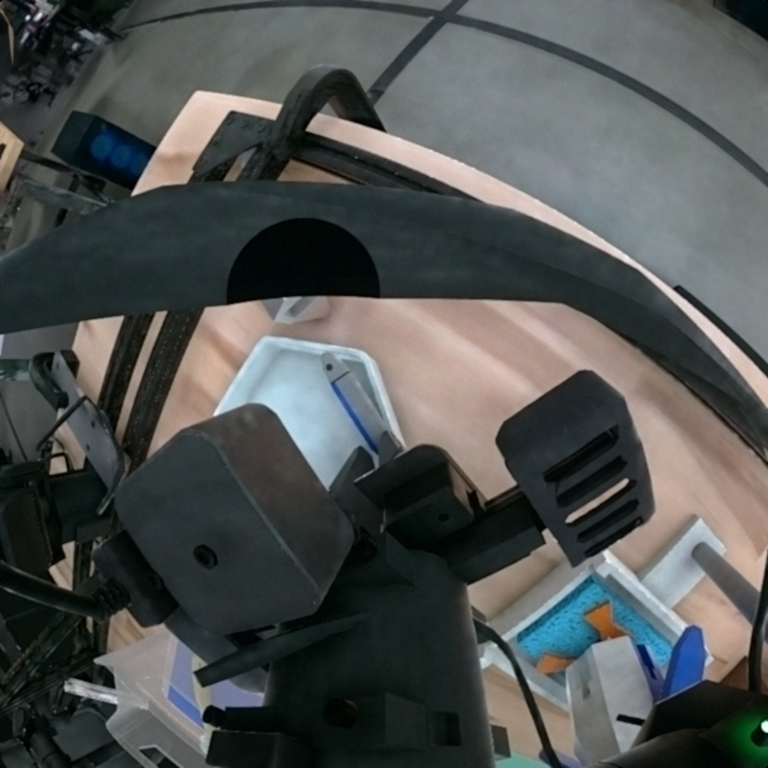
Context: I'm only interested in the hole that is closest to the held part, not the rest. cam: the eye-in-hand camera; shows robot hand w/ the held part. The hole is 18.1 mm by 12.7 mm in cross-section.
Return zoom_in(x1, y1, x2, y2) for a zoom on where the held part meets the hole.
zoom_in(210, 250, 410, 450)
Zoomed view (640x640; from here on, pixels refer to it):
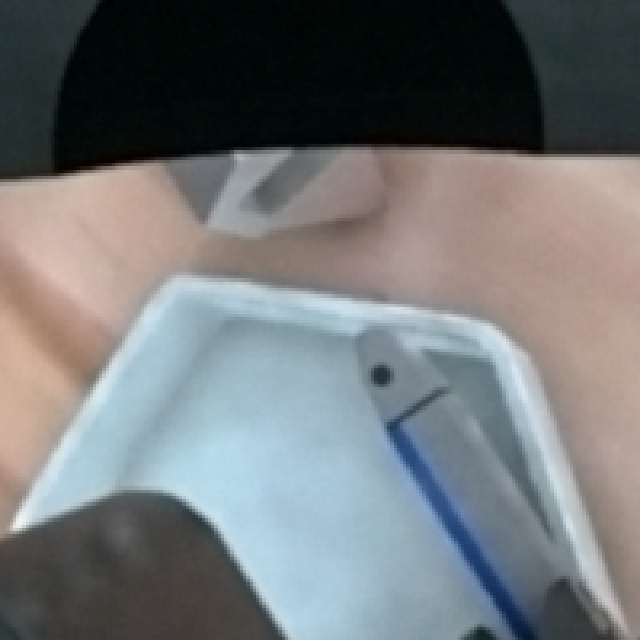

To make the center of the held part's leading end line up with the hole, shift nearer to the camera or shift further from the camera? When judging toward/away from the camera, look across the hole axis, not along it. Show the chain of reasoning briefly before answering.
Leading end at (368, 329), hole at (290, 177)
Gap along the axis ≈ 28.1 mm
Pushed straight in, it lands at (279, 200)
Its miss has a component of 12.5 px further from the camera
Scale that way ≈ 2.55 px/mm
Offset = 12.5 / 2.55 = 4.9 mm
Final answer: nearer

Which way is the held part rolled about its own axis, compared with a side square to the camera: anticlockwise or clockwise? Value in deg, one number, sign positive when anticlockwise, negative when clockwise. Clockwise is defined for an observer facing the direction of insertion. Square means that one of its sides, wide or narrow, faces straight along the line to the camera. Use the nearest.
18

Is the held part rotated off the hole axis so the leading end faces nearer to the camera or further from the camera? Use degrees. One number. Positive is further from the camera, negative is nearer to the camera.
-7

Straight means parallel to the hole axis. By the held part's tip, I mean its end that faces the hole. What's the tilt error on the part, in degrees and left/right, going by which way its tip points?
3° right

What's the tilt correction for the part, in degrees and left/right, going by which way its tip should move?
3° left

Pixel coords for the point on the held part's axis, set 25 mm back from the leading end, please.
(450, 460)

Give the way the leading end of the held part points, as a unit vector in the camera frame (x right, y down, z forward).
[-0.54, -0.84, 0.04]

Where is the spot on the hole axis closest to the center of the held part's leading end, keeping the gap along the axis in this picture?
(382, 308)

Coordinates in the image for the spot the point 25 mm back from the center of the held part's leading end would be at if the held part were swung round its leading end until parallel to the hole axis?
(455, 454)
